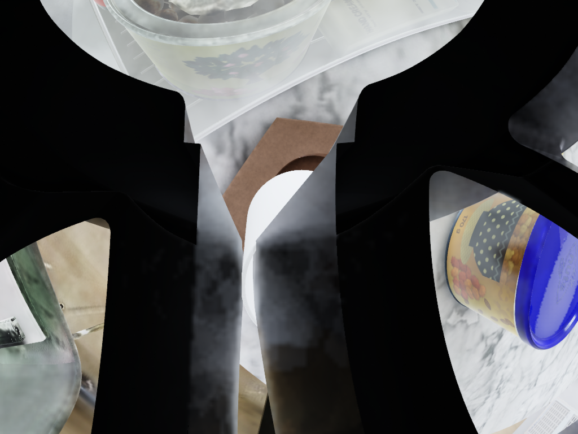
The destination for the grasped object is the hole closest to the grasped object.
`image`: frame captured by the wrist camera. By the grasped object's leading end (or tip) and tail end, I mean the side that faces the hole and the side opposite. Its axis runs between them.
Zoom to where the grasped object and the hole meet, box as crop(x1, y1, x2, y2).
crop(170, 100, 410, 340)
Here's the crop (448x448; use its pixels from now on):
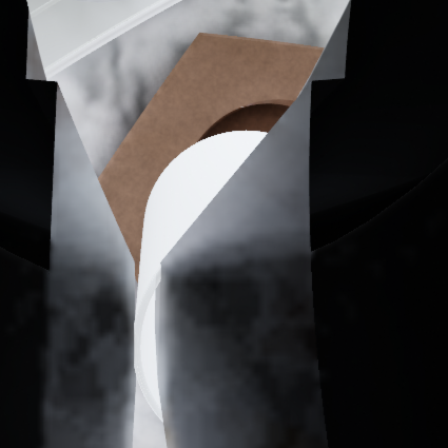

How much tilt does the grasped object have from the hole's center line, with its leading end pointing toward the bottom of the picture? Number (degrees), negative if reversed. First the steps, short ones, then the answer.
Leading end at (240, 224)
10 mm back along its center line: (248, 242)
If it were straight, that would be at (249, 230)
The difference has a component of 12.2 px toward the bottom of the picture
At about 4.77 px/mm, that's 12.2 / 4.77 = 2.6 mm
Its tail end leans asin(2.6 / 10) = 15° that way, so its leading end points toward the top of the picture
Final answer: -15

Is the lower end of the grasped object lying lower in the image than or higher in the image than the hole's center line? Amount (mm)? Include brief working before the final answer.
Leading end at (240, 224), hole at (280, 203)
Gap along the axis ≈ 6.2 mm
Pushed straight in, it lands at (236, 220)
Its miss has a component of 16.8 px toward the bottom of the picture
Scale that way ≈ 4.19 px/mm
Offset = 16.8 / 4.19 = 4.0 mm
Final answer: lower, 4.0 mm
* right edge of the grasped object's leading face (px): (332, 222)
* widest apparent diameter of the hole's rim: 205 px
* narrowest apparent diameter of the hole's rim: 195 px
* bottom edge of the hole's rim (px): (278, 303)
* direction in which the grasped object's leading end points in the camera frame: [-0.12, -0.37, 0.92]
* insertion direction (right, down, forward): [-0.14, -0.12, 0.98]
